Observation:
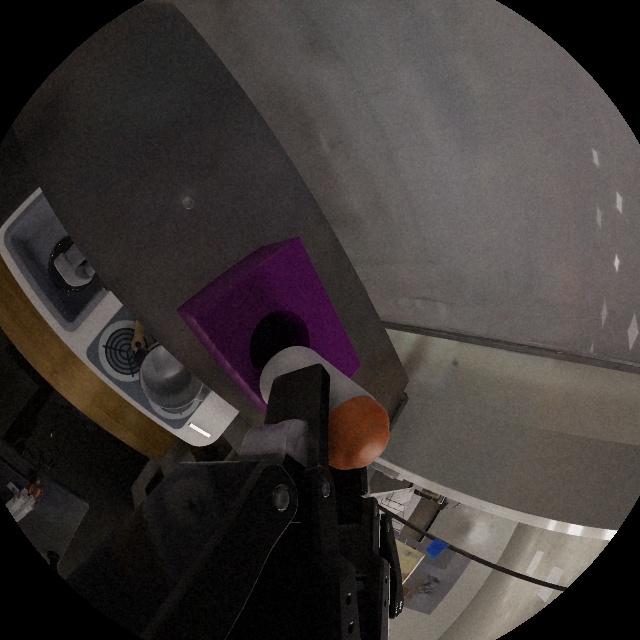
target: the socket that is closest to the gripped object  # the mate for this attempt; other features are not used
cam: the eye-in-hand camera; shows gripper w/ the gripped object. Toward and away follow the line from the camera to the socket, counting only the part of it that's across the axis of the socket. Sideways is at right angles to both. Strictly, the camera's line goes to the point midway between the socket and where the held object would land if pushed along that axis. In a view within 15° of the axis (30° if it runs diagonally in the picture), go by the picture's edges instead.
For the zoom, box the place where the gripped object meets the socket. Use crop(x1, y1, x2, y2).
crop(180, 260, 470, 550)
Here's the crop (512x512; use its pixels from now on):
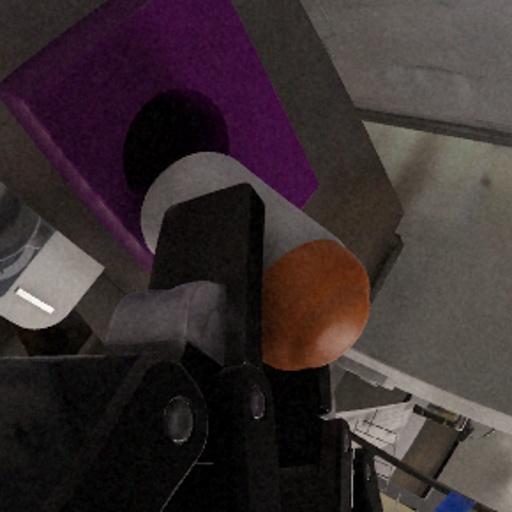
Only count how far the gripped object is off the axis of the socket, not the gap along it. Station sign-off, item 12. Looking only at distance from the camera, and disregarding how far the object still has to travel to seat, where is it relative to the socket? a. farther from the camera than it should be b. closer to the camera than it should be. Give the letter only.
a
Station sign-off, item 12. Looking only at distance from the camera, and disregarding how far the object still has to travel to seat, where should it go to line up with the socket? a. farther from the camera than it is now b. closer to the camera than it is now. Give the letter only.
b
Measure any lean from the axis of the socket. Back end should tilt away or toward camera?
away
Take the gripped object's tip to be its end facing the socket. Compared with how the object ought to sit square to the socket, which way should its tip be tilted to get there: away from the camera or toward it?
Toward it
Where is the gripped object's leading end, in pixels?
(194, 206)
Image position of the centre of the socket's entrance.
(179, 152)
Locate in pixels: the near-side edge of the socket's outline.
(128, 128)
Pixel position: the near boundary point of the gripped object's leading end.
(146, 188)
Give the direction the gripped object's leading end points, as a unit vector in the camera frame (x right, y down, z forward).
[-0.55, -0.26, 0.80]
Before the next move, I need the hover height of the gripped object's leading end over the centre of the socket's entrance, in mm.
3.8
